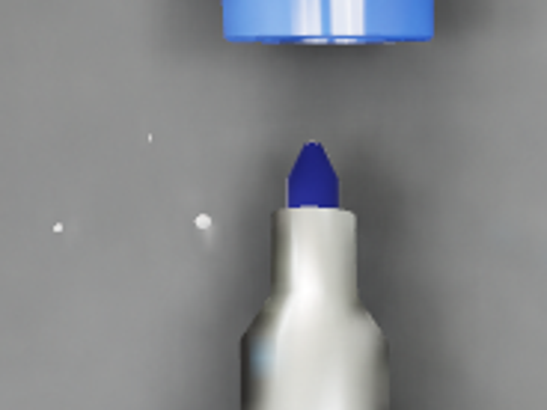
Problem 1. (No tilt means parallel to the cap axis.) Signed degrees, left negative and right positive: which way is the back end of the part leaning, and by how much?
-2°
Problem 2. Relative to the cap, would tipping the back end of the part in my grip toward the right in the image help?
Yes
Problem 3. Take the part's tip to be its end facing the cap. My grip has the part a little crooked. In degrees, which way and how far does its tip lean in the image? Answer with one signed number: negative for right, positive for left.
-2°
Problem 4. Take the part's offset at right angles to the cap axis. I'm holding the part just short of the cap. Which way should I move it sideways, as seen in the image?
Right.
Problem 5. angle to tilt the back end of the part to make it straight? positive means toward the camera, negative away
-14°
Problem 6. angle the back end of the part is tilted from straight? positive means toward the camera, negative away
+14°
